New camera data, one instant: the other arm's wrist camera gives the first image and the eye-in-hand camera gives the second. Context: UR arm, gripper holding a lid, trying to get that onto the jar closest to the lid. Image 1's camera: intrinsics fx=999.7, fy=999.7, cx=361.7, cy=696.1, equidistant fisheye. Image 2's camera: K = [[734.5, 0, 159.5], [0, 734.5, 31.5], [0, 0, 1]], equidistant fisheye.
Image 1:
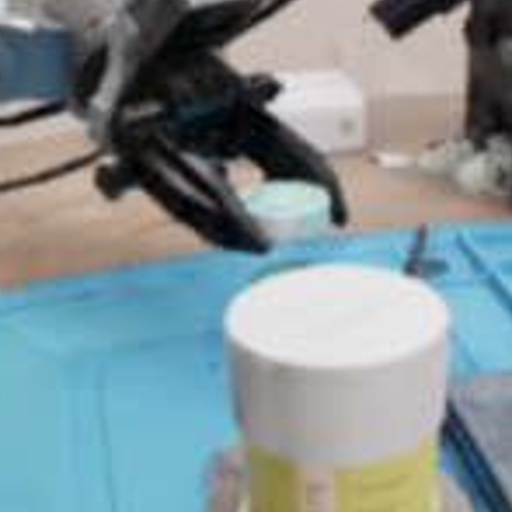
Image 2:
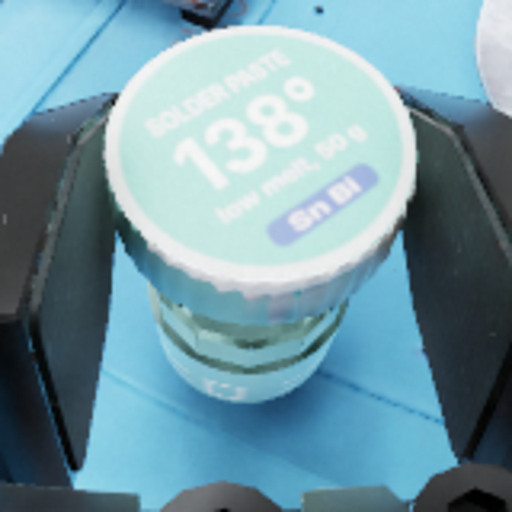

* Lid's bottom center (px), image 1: [283, 224]
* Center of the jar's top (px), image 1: [289, 278]
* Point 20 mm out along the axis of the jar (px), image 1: [287, 235]
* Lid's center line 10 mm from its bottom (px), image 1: [282, 202]
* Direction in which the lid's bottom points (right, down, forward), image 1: [0.00, 0.64, 0.77]
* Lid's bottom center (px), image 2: [257, 191]
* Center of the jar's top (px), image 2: [251, 255]
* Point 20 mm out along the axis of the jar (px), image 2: [256, 191]
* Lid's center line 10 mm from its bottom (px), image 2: [261, 147]
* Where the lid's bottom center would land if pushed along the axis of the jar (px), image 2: [251, 269]
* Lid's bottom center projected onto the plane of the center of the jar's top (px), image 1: [285, 276]

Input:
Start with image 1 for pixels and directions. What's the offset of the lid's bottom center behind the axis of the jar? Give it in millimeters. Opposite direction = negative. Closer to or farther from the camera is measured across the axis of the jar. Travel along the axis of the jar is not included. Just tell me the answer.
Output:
2.0

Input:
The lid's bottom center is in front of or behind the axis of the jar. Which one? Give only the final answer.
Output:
Behind

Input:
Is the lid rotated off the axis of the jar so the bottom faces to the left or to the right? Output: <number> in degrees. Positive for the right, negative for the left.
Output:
0

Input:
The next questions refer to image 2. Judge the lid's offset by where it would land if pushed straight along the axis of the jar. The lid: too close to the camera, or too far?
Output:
Too close

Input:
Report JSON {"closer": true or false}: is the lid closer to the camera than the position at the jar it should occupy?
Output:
{"closer": true}
